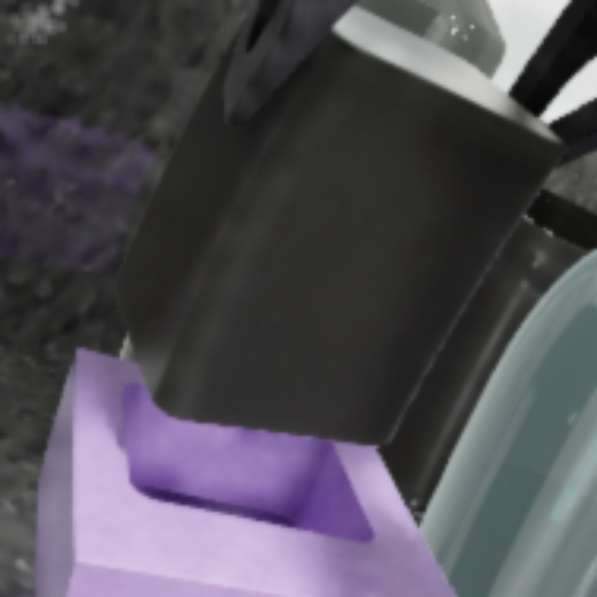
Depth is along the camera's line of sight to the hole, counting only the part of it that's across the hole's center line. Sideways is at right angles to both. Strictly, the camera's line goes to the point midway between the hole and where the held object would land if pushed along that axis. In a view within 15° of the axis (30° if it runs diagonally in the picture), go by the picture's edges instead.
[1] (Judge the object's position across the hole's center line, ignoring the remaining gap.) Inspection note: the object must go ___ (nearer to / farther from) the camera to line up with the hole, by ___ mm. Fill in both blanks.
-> Farther from, 3 mm
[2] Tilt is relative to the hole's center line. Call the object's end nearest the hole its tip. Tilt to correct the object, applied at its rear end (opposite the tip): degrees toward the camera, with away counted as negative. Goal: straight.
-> -5.4°
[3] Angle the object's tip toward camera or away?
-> toward
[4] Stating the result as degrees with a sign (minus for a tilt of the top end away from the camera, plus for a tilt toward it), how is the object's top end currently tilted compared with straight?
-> +5.4°
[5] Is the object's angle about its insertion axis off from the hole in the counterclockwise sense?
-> Yes.
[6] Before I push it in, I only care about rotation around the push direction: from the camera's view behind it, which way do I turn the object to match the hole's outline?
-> Clockwise
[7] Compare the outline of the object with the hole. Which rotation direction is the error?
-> Counterclockwise
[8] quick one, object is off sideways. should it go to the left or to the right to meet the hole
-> to the right
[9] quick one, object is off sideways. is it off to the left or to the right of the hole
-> to the left
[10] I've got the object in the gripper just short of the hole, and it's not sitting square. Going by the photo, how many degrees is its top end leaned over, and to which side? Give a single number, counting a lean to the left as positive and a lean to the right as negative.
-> -2.0°
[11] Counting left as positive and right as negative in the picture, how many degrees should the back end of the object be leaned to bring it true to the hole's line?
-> 2.0°
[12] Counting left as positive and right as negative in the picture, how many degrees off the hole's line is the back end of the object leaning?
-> -2.0°
